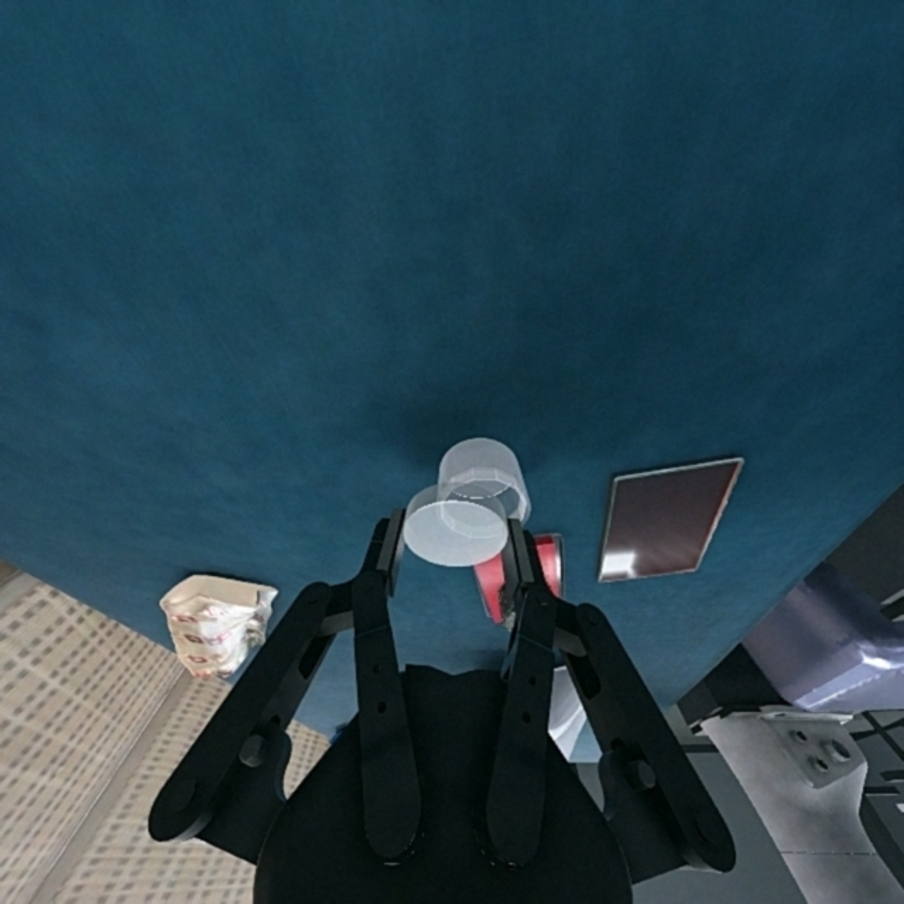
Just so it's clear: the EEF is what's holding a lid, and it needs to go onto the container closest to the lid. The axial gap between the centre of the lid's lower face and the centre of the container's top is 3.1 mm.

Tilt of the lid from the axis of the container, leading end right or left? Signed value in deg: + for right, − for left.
1

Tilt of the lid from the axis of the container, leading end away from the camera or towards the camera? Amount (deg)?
Towards, 1°

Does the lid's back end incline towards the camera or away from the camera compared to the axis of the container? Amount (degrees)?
Away, 1°
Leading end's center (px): (455, 518)
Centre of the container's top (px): (483, 510)
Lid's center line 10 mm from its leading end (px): (455, 534)
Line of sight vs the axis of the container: 47°
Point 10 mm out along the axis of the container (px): (484, 525)
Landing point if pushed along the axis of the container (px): (455, 514)
